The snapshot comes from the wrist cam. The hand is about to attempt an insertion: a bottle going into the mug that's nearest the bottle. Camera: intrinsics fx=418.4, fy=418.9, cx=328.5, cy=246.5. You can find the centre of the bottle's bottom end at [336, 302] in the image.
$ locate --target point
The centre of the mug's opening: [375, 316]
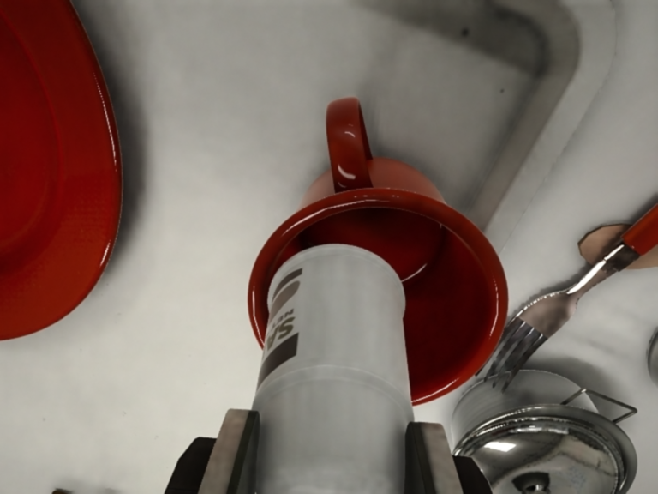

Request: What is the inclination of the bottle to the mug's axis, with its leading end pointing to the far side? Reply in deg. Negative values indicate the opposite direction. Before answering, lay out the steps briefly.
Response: Leading end at [336, 302]
50 mm back along its center line: [331, 433]
If it were straight, that would be at [317, 419]
The difference has a component of 13.7 px to the far side
At about 3.15 px/mm, that's 13.7 / 3.15 = 4.3 mm
Its back end leans asin(4.3 / 50) = 5° that way, so its leading end points to the near side
So: -5
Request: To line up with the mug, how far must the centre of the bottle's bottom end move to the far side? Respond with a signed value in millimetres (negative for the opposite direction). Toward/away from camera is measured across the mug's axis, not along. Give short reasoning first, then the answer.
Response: Leading end at [336, 302], mug at [375, 316]
Gap along the axis ≈ 5.0 mm
Pushed straight in, it lands at [337, 294]
Its miss has a component of 18.9 px to the near side
Scale that way ≈ 2.43 px/mm
Offset = 18.9 / 2.43 = 7.8 mm
So: 7.8
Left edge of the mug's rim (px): [261, 306]
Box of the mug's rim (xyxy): [262, 208, 495, 402]
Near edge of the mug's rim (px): [385, 207]
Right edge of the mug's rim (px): [493, 326]
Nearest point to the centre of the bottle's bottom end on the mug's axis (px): [375, 324]
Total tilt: 6°
